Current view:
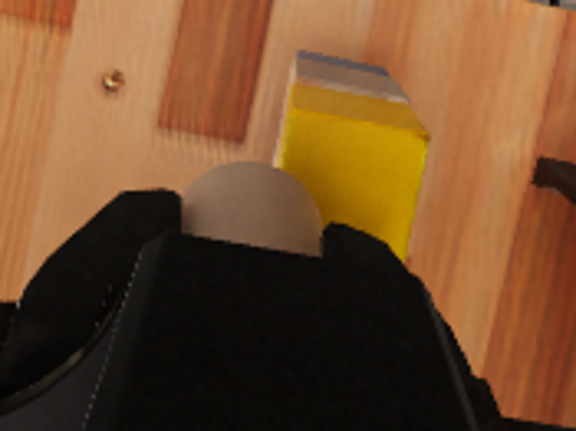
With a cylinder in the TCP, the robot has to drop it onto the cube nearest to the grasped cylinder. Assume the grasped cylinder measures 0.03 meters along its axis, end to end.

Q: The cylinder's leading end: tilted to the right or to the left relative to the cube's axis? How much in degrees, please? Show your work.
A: Leading end at (246, 228)
10 mm back along its center line: (243, 257)
If it were straight, that would be at (243, 249)
The difference has a component of 0.5 px to the left
At about 5.52 px/mm, that's 0.5 / 5.52 = 0.1 mm
Its back end leans asin(0.1 / 10) = 1° that way, so its leading end points to the right
Answer: Right, 1°
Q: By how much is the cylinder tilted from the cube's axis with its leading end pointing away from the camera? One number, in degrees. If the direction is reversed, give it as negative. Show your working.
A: Leading end at (246, 228)
10 mm back along its center line: (243, 257)
If it were straight, that would be at (243, 249)
The difference has a component of 8.5 px further from the camera
At about 5.36 px/mm, that's 8.5 / 5.36 = 1.6 mm
Its back end leans asin(1.6 / 10) = 9° that way, so its leading end points nearer to the camera
Answer: -9
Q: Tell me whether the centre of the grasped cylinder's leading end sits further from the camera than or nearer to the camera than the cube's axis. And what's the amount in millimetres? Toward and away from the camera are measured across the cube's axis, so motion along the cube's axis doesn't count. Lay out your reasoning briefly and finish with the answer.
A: Leading end at (246, 228), cube at (349, 188)
Gap along the axis ≈ 9.7 mm
Pushed straight on, it lands at (248, 210)
Its miss has a component of 15.8 px further from the camera
Scale that way ≈ 4.73 px/mm
Offset = 15.8 / 4.73 = 3.3 mm
Answer: Further, 3.3 mm
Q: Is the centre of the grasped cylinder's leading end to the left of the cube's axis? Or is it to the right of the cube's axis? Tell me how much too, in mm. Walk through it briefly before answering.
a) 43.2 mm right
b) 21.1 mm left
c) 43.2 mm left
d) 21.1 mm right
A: Leading end at (246, 228), cube at (349, 188)
Gap along the axis ≈ 9.7 mm
Pushed straight on, it lands at (248, 210)
Its miss has a component of 102.0 px to the left
Scale that way ≈ 4.84 px/mm
Offset = 102.0 / 4.84 = 21.1 mm
Answer: b
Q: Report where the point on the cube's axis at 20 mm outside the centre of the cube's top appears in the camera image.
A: (358, 224)
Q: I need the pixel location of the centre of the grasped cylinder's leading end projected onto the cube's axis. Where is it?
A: (353, 204)
